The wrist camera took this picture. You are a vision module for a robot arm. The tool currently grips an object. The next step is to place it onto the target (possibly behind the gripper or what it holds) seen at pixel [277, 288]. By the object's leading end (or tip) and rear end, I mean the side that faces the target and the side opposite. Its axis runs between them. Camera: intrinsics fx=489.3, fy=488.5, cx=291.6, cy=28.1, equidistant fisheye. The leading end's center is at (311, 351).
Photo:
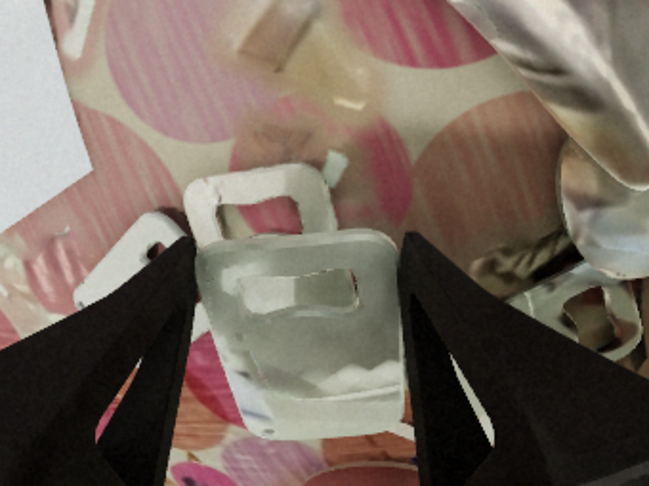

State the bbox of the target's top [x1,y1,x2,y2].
[183, 167, 370, 380]

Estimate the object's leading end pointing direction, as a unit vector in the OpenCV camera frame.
[0.04, -0.18, 0.98]

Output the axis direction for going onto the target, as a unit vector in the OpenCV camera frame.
[0.23, -0.04, 0.97]

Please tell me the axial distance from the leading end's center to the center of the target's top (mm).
29.4 mm

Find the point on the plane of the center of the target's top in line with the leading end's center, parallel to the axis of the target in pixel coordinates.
(329, 296)

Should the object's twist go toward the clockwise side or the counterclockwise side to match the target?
counterclockwise

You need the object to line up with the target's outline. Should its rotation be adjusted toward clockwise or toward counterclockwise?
It should be adjusted toward counterclockwise.

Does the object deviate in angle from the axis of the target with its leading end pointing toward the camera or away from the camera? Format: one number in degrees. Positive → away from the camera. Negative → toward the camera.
-4

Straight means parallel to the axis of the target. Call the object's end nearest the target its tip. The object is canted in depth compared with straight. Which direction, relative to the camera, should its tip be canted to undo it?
Away from the camera

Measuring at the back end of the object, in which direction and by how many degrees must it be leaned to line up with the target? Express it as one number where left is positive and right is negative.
+13°
